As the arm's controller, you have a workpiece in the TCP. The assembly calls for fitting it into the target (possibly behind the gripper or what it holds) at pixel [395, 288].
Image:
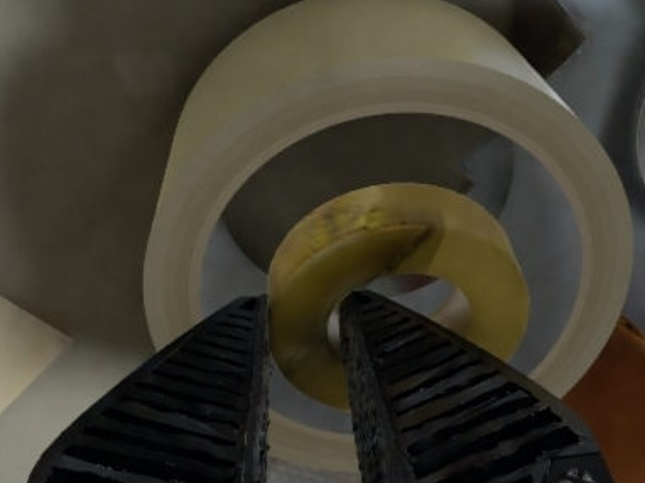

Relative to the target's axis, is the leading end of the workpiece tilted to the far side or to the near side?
near side
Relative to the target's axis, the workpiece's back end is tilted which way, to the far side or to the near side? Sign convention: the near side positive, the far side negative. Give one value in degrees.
-8
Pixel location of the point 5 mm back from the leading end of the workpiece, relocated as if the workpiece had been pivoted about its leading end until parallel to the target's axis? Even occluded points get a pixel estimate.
[394, 297]
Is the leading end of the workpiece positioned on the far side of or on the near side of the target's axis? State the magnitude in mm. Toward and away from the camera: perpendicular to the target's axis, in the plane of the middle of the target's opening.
4.9 mm to the near side
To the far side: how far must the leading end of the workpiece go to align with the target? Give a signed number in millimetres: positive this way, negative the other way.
4.9
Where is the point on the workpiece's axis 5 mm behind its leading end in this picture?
[394, 300]
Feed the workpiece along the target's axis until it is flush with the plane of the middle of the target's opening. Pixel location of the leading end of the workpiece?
[387, 269]
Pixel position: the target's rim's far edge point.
[430, 429]
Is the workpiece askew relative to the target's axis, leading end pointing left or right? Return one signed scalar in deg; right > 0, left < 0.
2
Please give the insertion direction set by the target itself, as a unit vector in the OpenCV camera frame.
[-0.10, -0.38, 0.92]
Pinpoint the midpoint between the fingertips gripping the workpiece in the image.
[304, 307]
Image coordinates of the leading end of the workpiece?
[390, 280]
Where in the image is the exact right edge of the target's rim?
[582, 241]
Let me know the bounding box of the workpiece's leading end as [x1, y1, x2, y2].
[266, 181, 511, 365]
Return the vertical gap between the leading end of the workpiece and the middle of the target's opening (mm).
3.8
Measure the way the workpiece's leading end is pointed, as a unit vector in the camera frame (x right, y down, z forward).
[-0.10, -0.51, 0.85]
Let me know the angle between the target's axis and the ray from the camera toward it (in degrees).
37
